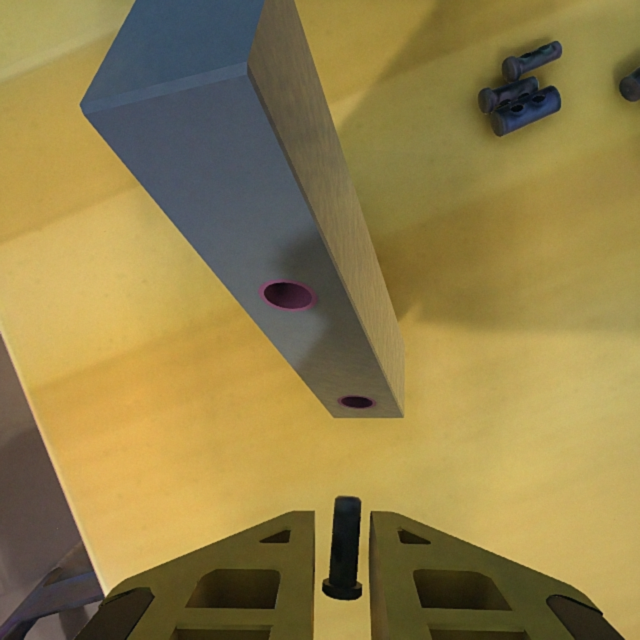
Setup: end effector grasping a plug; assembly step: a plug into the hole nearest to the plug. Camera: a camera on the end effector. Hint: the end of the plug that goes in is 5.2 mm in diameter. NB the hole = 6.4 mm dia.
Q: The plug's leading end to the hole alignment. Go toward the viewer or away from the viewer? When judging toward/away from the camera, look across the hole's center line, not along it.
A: Toward
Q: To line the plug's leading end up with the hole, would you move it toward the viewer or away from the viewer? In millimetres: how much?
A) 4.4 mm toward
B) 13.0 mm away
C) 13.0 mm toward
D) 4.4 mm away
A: A
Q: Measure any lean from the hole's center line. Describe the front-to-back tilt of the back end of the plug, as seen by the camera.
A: Leaning away from the camera
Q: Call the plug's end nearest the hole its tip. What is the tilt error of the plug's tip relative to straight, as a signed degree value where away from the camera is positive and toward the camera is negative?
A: -14°
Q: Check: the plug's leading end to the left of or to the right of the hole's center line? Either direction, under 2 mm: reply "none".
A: none
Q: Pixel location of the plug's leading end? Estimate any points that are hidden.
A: (348, 496)
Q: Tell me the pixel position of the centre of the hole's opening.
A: (356, 402)
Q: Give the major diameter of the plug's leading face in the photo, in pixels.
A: 27 px
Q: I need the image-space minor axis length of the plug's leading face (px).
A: 3 px
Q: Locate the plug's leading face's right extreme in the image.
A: (362, 497)
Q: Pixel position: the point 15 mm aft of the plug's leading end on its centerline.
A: (342, 583)
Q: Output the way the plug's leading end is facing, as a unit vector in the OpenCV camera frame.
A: [0.09, -0.96, 0.26]
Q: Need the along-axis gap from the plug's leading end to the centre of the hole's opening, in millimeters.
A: 17.3 mm
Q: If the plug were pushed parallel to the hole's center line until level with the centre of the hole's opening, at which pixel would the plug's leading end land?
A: (353, 409)
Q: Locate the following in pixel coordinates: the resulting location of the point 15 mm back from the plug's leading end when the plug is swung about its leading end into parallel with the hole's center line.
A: (342, 586)
